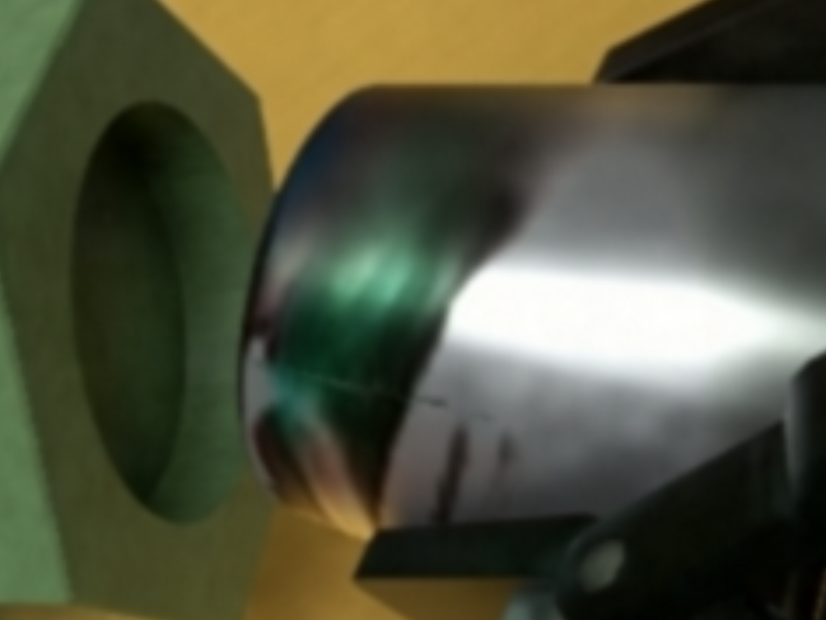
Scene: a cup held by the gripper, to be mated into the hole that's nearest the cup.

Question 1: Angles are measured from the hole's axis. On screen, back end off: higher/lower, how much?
Lower, 16°
